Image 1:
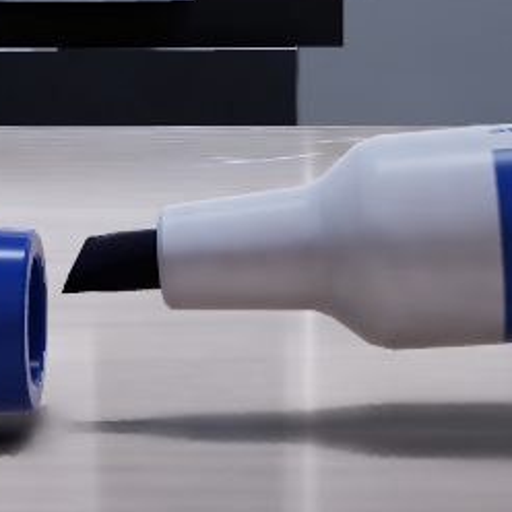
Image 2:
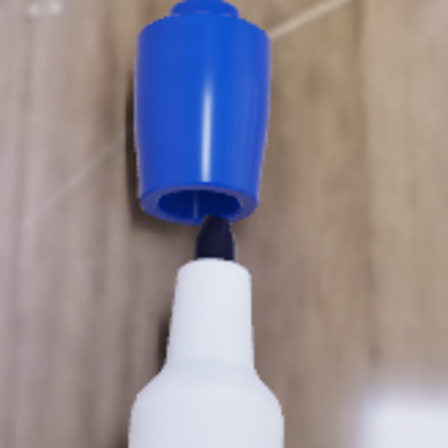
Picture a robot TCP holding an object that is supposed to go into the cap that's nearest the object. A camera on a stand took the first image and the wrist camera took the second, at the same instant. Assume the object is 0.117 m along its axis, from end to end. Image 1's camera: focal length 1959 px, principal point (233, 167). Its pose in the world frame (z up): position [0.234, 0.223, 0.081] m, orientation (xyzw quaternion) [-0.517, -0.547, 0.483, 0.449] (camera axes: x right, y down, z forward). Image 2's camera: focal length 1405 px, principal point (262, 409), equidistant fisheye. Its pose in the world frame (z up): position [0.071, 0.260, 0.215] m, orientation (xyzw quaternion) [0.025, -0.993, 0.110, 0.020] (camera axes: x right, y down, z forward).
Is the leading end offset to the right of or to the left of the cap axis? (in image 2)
right
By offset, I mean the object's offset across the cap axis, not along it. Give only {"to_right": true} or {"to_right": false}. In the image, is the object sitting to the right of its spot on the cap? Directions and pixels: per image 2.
{"to_right": true}
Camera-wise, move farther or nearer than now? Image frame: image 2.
Farther
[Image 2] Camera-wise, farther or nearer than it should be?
Nearer
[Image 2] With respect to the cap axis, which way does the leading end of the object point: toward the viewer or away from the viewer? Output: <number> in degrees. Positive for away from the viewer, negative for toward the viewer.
4
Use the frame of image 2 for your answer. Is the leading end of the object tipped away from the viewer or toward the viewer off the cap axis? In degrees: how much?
away, 4°
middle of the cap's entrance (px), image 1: (36, 320)
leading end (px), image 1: (61, 275)
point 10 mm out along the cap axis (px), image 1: (156, 320)
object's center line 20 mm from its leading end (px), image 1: (298, 258)
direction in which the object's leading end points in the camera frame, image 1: [-1.00, 0.07, 0.07]
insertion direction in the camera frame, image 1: [-1.00, 0.00, 0.03]
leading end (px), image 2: (212, 210)
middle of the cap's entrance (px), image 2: (198, 206)
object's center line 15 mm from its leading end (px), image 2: (207, 322)
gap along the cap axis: 1.9 mm
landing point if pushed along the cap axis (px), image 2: (213, 196)
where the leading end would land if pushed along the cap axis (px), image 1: (38, 275)
